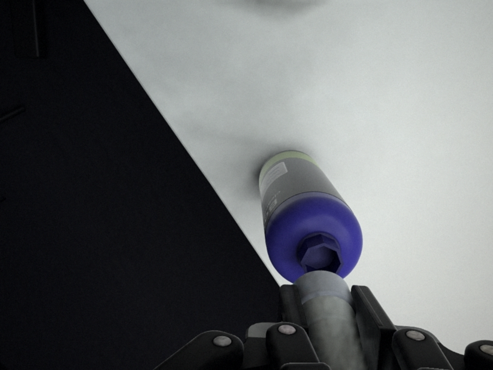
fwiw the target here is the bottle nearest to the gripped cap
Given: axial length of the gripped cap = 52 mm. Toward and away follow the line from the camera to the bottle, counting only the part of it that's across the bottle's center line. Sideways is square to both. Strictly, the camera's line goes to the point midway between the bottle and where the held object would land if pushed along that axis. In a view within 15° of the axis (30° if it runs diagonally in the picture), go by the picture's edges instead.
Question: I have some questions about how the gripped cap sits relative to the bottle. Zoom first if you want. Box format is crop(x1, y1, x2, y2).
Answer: crop(230, 180, 420, 370)
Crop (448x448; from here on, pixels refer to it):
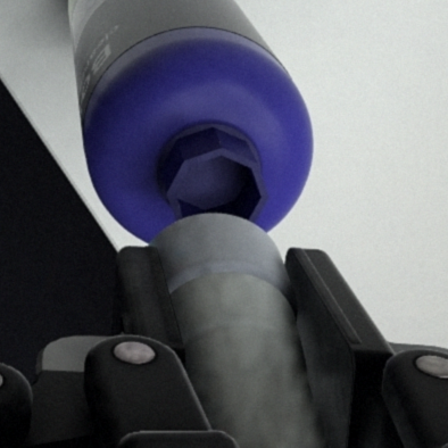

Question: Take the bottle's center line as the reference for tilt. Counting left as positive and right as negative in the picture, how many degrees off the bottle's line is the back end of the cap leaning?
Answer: 2.7°

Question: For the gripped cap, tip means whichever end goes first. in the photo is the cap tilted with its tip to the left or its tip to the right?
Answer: right

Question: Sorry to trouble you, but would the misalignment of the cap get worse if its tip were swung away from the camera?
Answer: No

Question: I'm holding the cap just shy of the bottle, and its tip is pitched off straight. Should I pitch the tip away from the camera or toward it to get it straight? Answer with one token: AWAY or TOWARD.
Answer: AWAY

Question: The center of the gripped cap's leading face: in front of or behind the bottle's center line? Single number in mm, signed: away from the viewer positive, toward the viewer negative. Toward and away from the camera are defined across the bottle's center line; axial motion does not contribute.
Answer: 1.3

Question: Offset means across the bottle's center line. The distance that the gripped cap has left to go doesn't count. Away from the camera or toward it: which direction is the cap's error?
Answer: Away from the camera.

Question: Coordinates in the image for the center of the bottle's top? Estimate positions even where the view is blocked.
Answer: (217, 195)

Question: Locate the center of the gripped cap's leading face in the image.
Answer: (209, 274)

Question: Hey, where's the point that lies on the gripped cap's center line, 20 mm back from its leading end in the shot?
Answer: (228, 352)

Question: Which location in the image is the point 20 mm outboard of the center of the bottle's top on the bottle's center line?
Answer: (237, 245)

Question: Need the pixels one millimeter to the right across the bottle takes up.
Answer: 5.2

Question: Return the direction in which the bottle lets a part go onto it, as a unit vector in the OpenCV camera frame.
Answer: [0.00, -0.26, 0.96]

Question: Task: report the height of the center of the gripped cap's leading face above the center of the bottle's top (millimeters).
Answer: 23.9

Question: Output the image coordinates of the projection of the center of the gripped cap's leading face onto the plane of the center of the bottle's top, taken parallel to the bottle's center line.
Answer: (189, 210)
